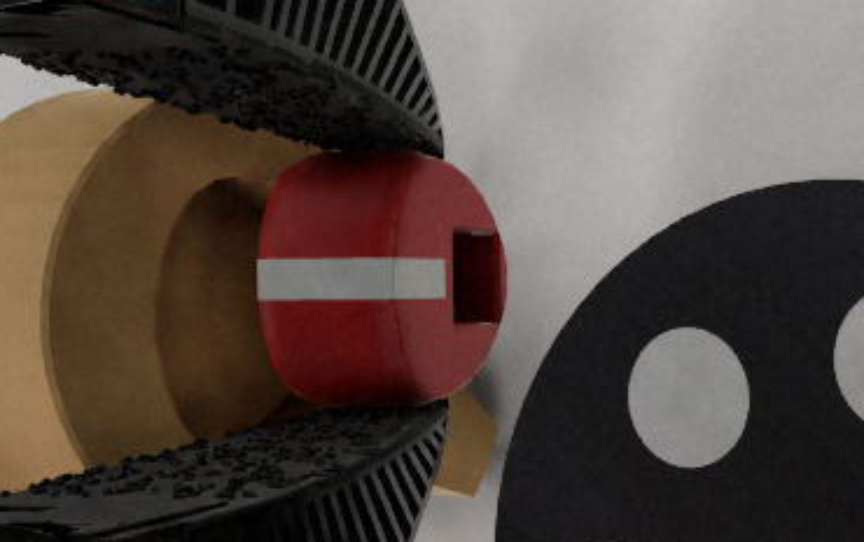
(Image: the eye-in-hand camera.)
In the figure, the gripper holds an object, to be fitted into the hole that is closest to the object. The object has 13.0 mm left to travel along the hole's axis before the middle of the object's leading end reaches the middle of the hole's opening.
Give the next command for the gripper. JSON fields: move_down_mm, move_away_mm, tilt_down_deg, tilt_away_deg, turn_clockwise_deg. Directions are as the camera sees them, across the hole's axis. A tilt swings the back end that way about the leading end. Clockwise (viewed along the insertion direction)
{"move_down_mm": 4.9, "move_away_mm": 3.1, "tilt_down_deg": 1, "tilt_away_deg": -14, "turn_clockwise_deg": 0}
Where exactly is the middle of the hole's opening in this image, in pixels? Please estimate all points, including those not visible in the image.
(269, 315)
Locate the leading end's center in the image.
(323, 279)
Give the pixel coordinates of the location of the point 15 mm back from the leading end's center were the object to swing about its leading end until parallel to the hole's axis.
(413, 279)
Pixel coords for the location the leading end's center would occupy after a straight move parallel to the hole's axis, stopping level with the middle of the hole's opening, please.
(250, 279)
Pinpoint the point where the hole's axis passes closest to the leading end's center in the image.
(341, 316)
